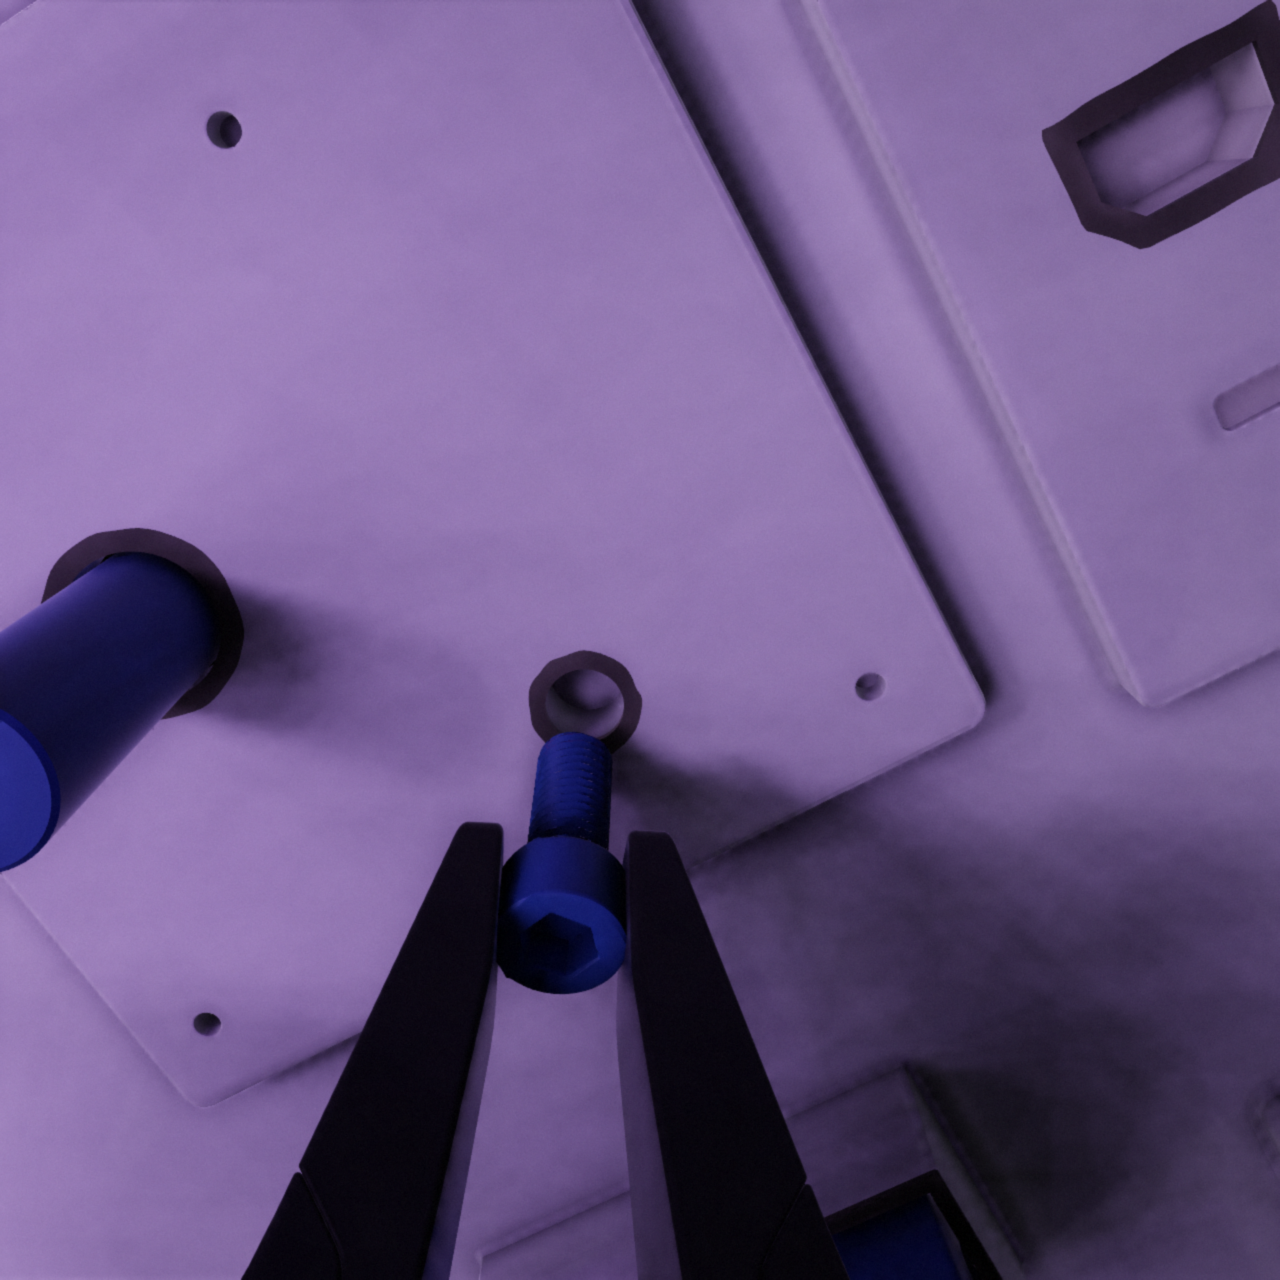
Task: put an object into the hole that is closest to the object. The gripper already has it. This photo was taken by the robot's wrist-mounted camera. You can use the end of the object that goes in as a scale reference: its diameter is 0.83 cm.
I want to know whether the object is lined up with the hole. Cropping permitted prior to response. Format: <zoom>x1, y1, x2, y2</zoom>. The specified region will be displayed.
<zoom>350, 580, 770, 1000</zoom>
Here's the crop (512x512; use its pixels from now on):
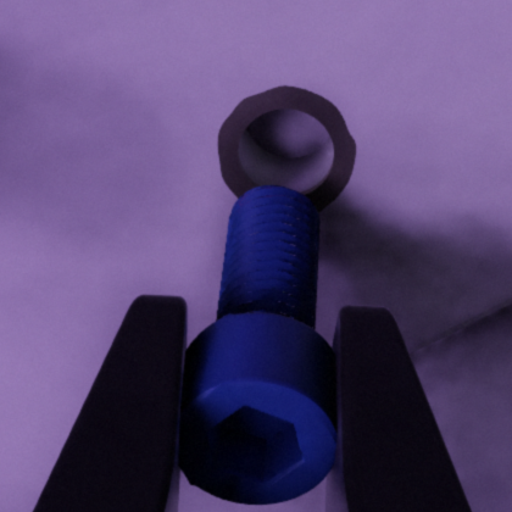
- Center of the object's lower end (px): (274, 218)

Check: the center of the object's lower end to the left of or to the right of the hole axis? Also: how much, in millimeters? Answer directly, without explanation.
0.4 mm left
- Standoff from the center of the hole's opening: 4.4 mm
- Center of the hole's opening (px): (286, 153)

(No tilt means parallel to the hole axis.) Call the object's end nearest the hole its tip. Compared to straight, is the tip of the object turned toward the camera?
Yes

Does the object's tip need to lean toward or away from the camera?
It needs to lean away from the camera.
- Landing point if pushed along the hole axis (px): (276, 198)
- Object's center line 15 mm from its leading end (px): (265, 325)

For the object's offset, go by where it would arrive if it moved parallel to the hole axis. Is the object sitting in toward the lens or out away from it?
out

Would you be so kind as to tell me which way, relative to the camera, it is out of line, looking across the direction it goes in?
Away from the camera
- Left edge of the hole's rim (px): (237, 149)
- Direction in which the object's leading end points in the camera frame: [0.01, -0.50, 0.87]
